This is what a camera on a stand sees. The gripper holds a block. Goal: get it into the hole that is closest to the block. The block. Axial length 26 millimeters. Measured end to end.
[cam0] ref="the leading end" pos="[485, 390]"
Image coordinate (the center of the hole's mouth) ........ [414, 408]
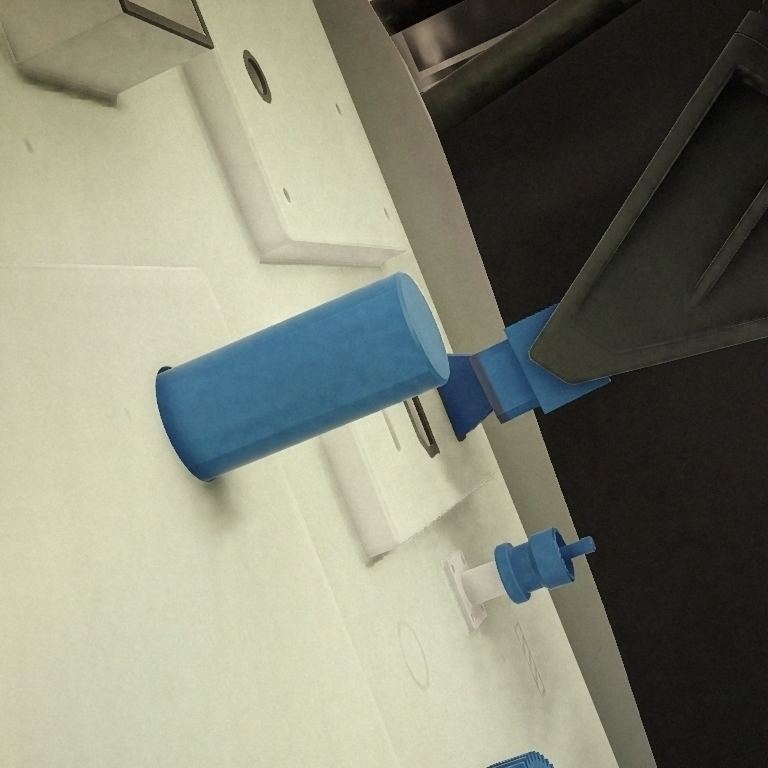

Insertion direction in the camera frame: [-0.90, 0.37, 0.24]
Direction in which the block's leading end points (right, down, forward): [-0.88, 0.44, 0.16]
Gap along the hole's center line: 17.1 mm
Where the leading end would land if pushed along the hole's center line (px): [418, 417]
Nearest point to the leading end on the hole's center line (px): [482, 381]

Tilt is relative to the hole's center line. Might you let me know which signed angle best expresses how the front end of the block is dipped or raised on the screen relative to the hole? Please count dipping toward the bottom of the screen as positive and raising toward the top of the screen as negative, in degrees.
+4°

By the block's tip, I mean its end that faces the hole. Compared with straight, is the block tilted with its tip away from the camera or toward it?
It's tilted with its tip toward the camera.

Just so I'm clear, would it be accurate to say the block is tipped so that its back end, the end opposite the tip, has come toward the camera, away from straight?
No
